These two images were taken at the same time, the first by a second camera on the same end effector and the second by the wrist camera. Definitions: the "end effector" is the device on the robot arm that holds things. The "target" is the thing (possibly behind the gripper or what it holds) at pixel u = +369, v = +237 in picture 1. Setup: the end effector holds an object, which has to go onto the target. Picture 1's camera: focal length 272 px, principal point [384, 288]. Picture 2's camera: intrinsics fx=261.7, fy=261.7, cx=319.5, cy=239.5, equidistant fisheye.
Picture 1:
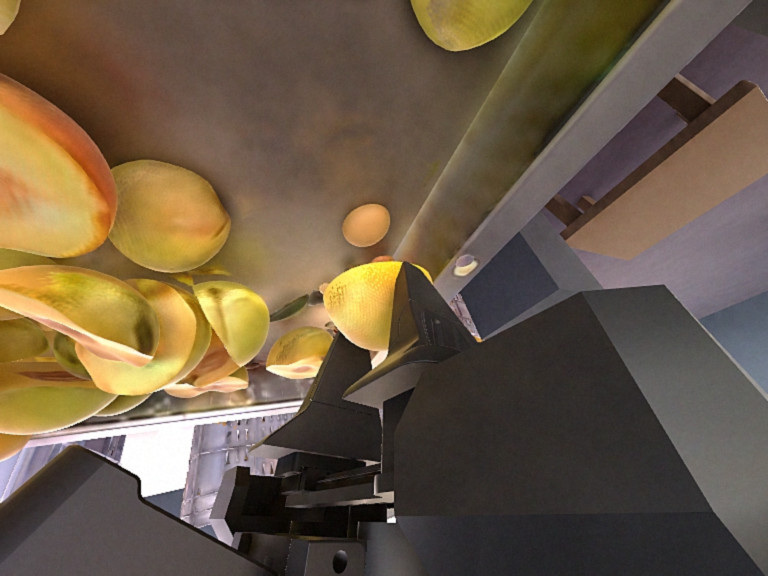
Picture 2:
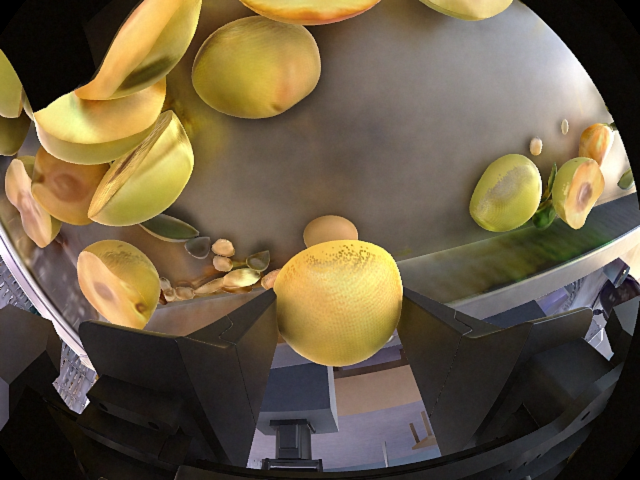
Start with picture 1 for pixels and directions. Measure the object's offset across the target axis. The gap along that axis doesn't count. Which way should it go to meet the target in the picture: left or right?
Right
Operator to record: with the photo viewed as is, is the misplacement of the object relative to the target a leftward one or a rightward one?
Leftward
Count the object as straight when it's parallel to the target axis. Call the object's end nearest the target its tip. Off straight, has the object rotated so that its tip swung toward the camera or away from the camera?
Toward the camera
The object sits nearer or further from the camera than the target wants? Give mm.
Nearer, 1.3 mm.
